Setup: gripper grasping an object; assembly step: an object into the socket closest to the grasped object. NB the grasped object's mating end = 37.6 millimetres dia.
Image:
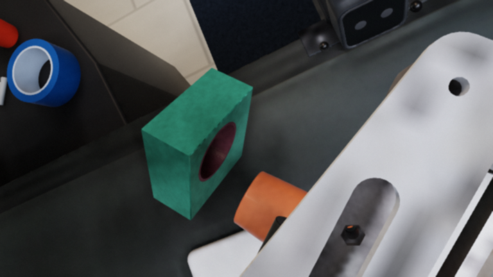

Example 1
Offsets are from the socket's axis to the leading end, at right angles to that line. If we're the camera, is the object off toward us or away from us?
toward us
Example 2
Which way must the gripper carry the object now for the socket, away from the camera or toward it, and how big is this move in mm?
Away from the camera, 8.1 mm.
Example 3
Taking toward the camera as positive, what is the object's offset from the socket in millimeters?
8.1 mm
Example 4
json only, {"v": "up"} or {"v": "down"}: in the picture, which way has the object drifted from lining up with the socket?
{"v": "down"}
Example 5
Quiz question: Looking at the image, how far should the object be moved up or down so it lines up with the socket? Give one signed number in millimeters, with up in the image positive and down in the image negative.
+14.9 mm
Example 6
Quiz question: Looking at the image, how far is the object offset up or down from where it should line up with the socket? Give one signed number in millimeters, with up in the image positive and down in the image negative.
-14.9 mm
